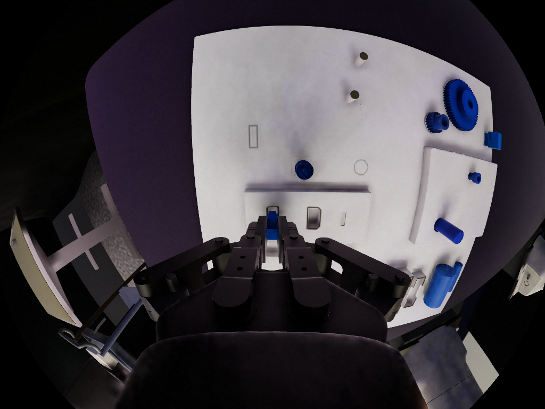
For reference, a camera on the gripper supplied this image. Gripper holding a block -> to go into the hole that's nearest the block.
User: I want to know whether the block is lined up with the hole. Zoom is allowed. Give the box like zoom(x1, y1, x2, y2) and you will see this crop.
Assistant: zoom(220, 180, 320, 280)
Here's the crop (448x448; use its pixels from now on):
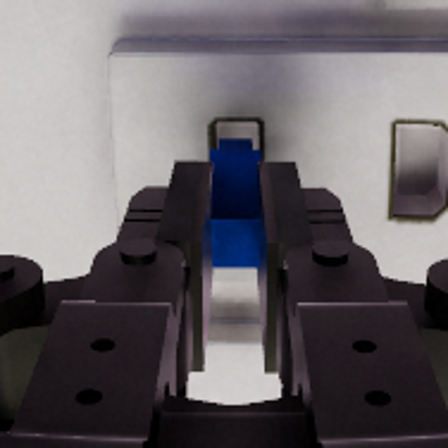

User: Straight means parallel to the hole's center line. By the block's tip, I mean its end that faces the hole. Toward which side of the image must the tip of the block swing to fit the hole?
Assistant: Right

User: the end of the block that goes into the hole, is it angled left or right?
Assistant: left

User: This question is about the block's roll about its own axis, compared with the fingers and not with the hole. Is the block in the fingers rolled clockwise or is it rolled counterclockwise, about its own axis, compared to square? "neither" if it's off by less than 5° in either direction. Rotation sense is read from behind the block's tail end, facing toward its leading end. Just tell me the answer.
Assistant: neither

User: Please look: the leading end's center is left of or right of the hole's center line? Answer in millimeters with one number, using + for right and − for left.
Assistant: +0.1

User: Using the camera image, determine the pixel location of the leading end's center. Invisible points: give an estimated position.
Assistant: [236, 180]

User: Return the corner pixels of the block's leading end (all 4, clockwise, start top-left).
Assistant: [218, 138], [252, 137], [254, 220], [222, 221]

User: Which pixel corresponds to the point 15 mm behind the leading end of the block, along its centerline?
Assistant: [237, 214]

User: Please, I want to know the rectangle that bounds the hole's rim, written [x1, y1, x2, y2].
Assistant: [214, 122, 259, 216]

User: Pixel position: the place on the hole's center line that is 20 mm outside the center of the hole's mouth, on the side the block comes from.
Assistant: [231, 211]

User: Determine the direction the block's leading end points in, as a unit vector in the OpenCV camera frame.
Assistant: [-0.01, -0.34, 0.94]

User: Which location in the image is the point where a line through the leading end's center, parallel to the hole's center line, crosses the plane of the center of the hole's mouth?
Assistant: [238, 172]

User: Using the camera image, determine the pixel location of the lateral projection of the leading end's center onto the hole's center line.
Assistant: [236, 178]
